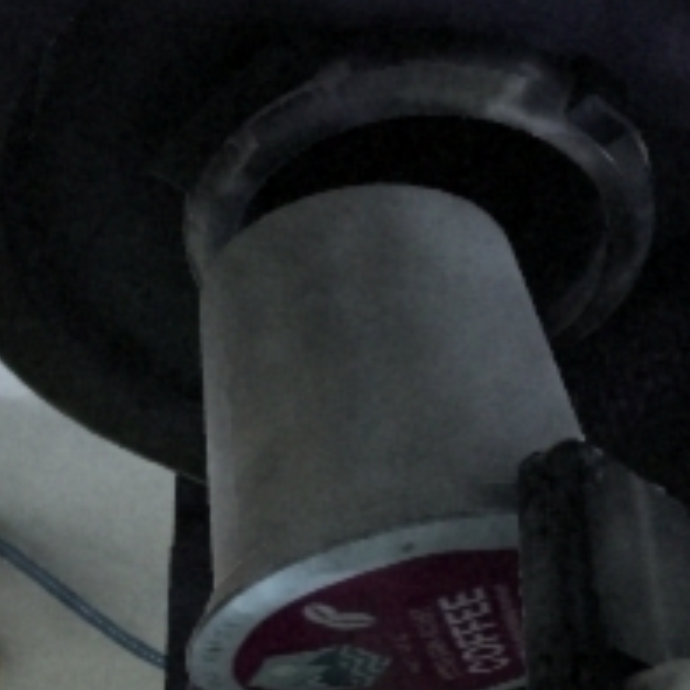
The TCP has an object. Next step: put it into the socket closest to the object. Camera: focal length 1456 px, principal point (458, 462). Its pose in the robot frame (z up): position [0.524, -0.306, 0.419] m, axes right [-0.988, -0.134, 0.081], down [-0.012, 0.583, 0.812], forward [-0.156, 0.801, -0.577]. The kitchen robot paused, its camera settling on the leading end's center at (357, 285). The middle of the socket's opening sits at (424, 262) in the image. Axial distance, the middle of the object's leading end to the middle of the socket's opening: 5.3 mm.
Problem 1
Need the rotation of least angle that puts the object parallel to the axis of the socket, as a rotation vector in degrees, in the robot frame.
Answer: [5, 8, 0]
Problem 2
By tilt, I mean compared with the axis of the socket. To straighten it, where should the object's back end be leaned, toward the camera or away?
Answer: It should be leaned toward the camera.
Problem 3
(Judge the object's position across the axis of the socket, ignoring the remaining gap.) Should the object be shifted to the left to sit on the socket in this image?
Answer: No
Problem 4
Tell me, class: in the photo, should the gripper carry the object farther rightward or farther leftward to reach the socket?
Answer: It should carry it farther rightward.
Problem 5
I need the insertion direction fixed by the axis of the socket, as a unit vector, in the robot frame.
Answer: [0.00, 0.00, -1.00]
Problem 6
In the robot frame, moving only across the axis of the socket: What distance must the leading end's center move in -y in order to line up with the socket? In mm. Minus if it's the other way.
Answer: -1.4
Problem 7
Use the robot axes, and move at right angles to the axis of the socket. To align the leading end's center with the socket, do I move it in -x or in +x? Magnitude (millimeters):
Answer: -x, 8.5 mm
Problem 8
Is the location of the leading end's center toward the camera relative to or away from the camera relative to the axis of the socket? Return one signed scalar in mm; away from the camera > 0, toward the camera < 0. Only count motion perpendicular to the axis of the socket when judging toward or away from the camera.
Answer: -2.6
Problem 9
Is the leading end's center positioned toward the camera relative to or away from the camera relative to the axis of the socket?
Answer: toward
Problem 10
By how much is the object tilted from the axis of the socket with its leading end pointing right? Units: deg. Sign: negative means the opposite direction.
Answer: -7
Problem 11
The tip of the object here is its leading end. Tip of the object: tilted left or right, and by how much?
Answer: Left by 7°
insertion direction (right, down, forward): [-0.08, -0.81, 0.58]
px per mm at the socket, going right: 8.2
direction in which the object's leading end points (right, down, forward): [-0.20, -0.86, 0.47]
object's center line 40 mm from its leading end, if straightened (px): (373, 575)
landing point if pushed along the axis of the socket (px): (355, 252)
